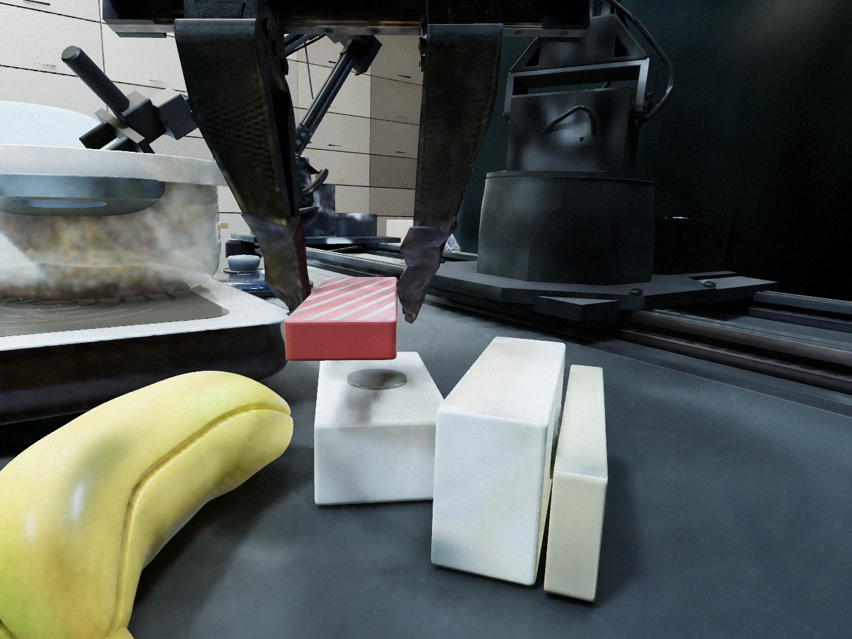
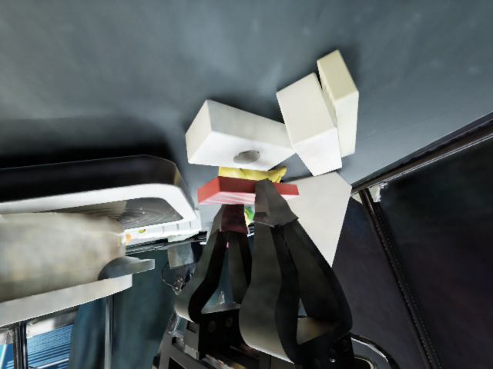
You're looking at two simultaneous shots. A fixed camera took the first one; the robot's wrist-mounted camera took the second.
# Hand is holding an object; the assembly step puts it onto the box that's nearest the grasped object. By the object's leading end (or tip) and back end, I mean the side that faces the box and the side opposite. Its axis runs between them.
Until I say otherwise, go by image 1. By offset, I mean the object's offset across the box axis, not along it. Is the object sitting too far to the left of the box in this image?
Yes
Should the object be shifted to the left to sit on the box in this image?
No
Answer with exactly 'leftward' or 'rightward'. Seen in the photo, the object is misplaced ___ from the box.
leftward
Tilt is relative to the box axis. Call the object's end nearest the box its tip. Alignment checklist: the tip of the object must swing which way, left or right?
left
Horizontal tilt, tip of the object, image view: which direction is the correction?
Left
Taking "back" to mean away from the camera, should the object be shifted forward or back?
back
